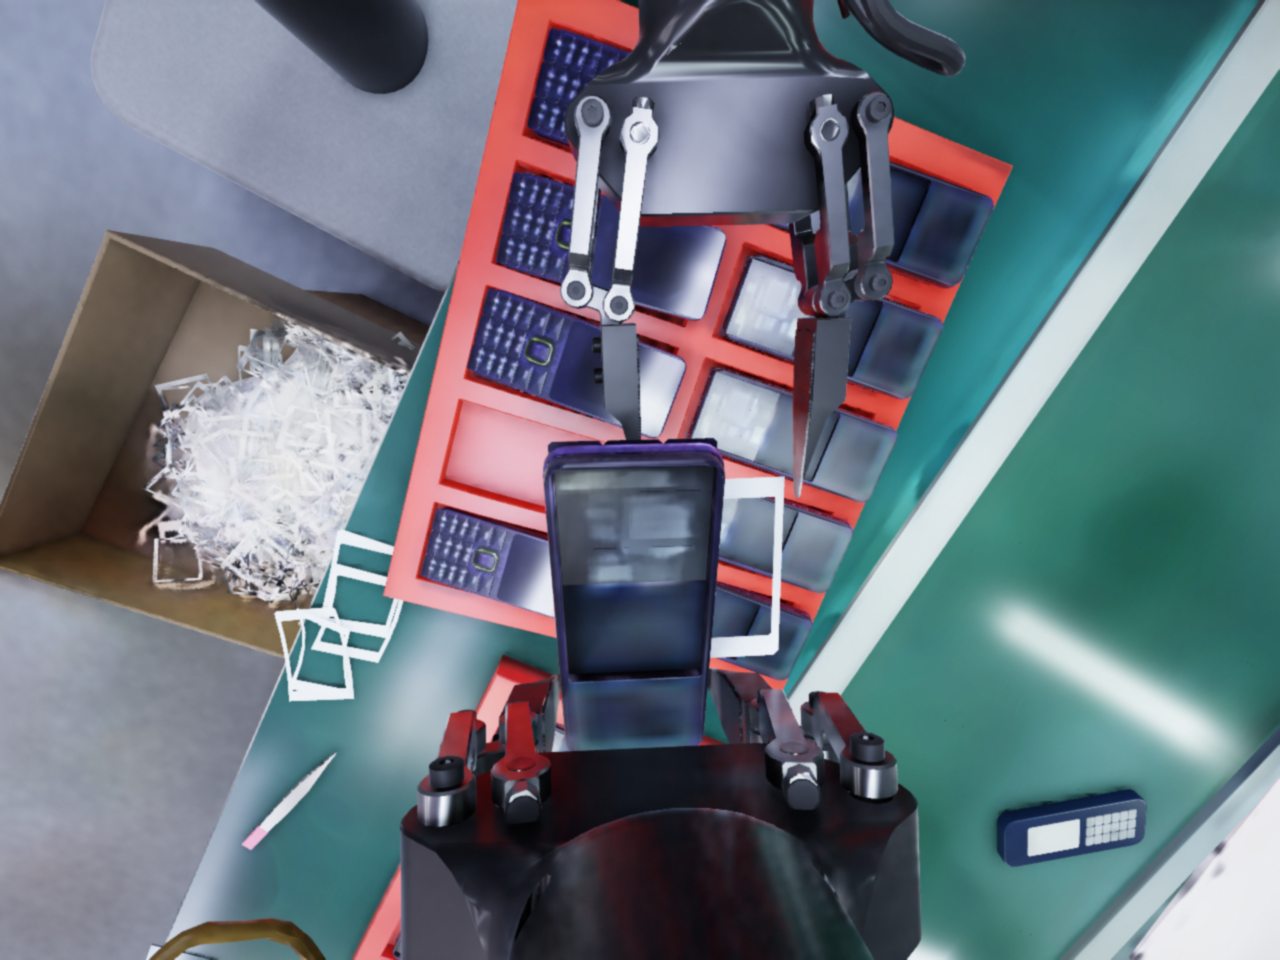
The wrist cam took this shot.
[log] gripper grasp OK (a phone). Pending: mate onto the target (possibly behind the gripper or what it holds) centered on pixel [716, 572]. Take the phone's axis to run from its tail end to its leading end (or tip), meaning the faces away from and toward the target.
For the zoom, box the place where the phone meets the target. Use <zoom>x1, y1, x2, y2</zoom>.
<zoom>330, 310, 890, 870</zoom>
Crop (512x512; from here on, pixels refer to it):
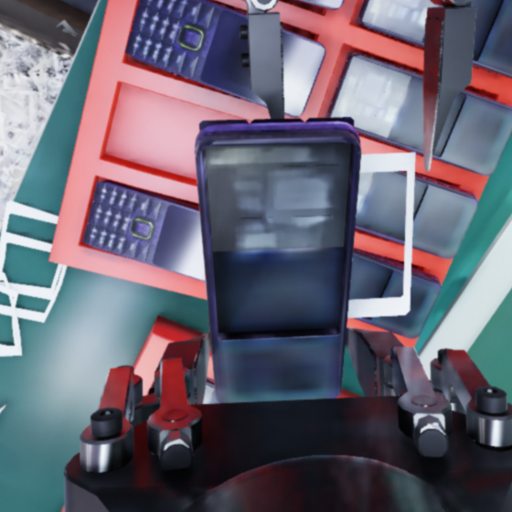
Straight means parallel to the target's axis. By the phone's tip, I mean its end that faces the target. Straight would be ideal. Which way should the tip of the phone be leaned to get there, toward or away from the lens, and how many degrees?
Away from the lens, 13°
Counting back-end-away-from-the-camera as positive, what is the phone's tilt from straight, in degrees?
13 degrees
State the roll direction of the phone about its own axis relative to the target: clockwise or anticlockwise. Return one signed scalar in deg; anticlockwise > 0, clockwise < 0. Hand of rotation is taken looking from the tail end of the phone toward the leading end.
-1
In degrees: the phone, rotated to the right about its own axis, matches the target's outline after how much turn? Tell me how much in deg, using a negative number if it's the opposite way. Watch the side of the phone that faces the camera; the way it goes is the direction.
-1
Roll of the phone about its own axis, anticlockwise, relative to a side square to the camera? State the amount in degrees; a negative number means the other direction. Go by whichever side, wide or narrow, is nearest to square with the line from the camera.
-4
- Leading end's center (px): (277, 269)
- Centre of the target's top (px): (353, 239)
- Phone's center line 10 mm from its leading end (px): (278, 287)
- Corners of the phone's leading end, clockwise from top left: (194, 119), (357, 115), (337, 378), (216, 384)
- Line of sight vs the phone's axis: 41°
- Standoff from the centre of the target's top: 15.6 mm
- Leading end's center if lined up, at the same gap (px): (360, 256)
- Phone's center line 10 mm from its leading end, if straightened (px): (278, 282)
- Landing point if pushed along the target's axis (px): (275, 251)
